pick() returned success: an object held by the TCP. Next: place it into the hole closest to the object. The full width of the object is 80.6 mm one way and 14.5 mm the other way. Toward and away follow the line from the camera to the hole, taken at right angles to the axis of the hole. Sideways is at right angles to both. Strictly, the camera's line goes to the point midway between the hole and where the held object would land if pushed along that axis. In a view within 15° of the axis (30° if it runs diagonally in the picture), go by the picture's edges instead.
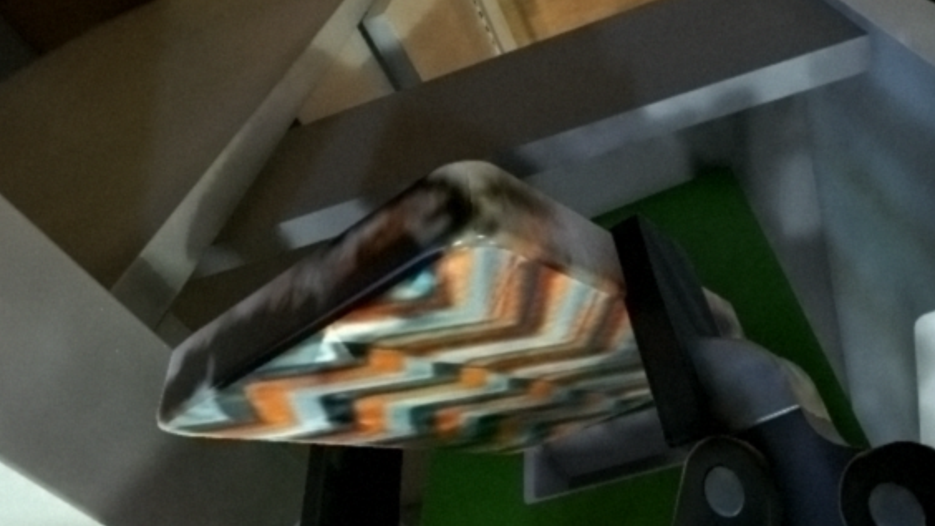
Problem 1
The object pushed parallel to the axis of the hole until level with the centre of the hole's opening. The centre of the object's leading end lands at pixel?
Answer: x=656, y=432
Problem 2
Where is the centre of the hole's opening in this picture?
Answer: x=654, y=437
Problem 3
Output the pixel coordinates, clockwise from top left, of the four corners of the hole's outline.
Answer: x=534, y=443, x=777, y=373, x=800, y=431, x=534, y=499
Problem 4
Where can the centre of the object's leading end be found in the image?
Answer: x=619, y=383
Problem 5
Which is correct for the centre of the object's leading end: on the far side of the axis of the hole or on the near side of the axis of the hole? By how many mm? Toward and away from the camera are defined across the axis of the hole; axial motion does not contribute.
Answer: 0.7 mm to the far side
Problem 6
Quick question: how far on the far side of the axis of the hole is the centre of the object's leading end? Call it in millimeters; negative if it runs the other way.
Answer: 0.7
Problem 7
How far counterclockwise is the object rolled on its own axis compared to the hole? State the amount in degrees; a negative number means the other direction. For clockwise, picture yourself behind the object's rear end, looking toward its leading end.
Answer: 0
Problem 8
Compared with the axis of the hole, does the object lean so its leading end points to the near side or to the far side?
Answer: far side
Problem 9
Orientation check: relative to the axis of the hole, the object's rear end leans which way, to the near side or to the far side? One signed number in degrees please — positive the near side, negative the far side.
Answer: 12
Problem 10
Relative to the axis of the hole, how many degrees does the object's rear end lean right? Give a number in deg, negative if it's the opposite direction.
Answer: -19
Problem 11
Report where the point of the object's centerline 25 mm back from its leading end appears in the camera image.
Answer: x=570, y=371
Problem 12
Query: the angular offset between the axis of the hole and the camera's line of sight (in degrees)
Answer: 31
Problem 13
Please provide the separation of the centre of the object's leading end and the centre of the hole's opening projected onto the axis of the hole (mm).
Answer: 28.5
